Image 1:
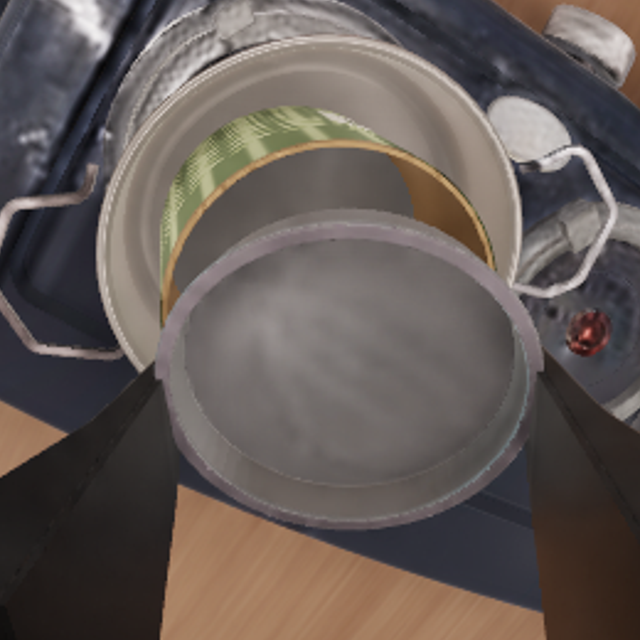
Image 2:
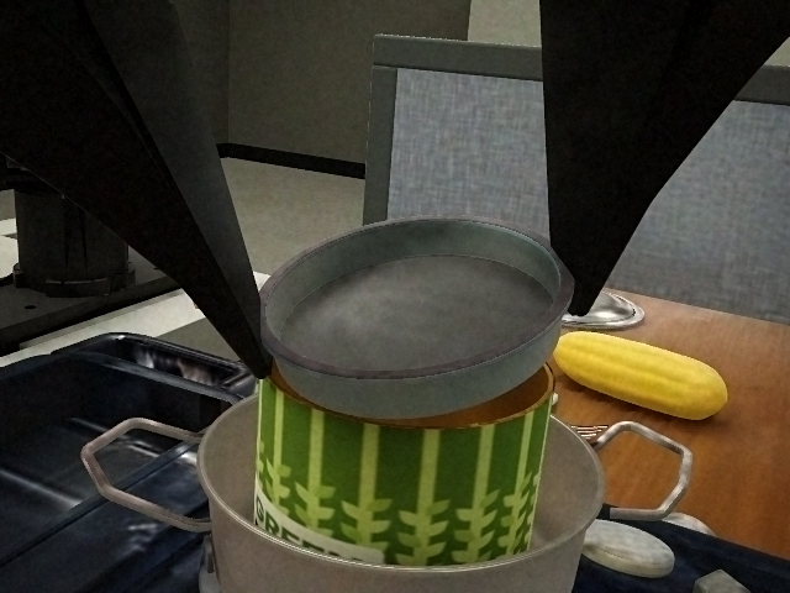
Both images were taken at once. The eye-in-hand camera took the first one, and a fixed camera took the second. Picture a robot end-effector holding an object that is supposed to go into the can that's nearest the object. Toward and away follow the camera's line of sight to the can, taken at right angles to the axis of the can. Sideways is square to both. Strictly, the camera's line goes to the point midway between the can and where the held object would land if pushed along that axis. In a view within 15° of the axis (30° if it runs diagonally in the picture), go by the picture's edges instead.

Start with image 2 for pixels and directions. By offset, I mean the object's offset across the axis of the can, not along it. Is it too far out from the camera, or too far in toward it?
Too far in toward the camera, 5.5 mm.
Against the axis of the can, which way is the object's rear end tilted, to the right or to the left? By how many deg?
Left, 11°
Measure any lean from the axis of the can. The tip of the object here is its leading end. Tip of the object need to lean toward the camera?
Yes
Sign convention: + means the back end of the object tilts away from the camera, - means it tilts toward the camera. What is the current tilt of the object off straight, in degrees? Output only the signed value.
-13
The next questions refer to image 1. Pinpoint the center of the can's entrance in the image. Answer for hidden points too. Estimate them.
(335, 311)
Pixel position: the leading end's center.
(349, 360)
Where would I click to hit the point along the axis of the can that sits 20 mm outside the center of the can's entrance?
(359, 356)
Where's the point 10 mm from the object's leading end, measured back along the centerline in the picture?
(348, 396)
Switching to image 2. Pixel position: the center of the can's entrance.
(407, 361)
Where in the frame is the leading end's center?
(416, 329)
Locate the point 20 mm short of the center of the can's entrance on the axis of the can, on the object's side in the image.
(415, 272)
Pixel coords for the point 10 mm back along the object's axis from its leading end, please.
(410, 287)
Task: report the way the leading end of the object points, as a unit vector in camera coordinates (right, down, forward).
[0.13, 0.86, 0.50]
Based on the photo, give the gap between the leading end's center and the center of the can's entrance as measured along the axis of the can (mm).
9.6 mm
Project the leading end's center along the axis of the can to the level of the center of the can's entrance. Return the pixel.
(412, 372)
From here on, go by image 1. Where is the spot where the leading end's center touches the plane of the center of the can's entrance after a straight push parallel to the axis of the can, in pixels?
(338, 339)
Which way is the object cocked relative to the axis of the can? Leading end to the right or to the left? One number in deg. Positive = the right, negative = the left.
16
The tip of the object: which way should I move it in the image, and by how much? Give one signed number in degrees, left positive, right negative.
16°
